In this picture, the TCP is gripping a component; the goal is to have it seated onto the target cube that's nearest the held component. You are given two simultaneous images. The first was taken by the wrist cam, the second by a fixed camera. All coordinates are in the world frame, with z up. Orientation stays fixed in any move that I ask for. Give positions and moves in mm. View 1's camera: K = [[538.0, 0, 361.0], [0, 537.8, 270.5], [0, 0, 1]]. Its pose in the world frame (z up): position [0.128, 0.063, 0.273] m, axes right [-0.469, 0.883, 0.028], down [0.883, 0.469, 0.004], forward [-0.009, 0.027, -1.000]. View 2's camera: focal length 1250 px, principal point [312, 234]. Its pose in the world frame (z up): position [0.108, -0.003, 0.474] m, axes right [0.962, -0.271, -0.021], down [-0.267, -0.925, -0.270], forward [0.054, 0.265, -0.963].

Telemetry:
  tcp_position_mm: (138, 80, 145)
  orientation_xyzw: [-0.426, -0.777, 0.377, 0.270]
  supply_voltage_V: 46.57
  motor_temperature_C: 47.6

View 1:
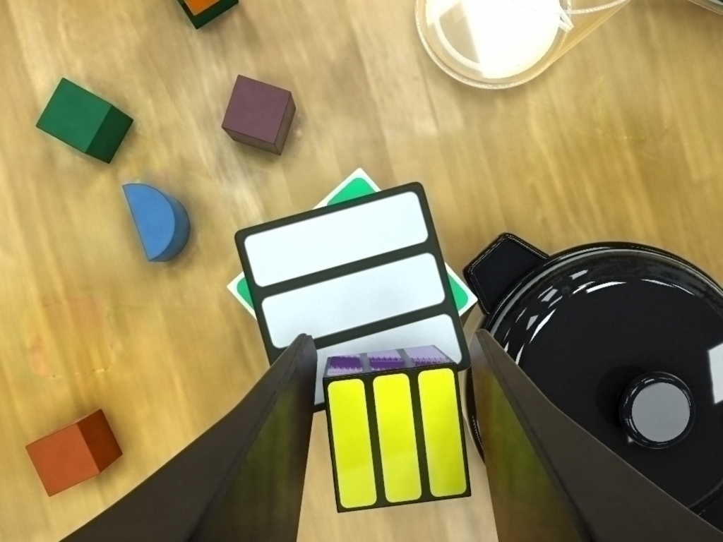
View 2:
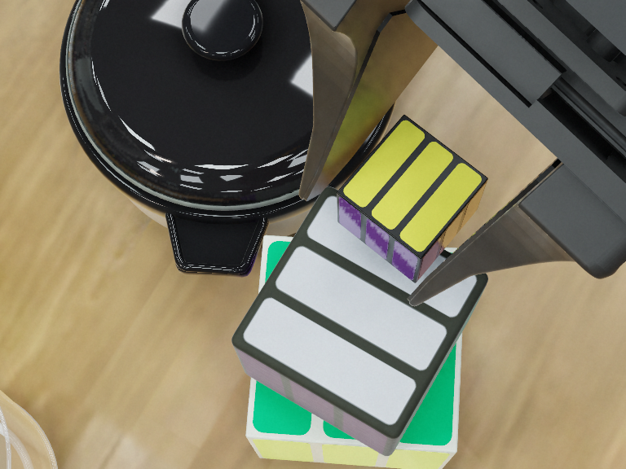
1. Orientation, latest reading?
[-0.426, -0.777, 0.377, 0.270]

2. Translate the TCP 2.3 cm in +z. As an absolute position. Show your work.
Now at (138, 80, 145)
Move by (0, 0, 23)
x: 138 + 0 = 138
y: 80 + 0 = 80
z: 145 + 23 = 168
So: (138, 80, 168)
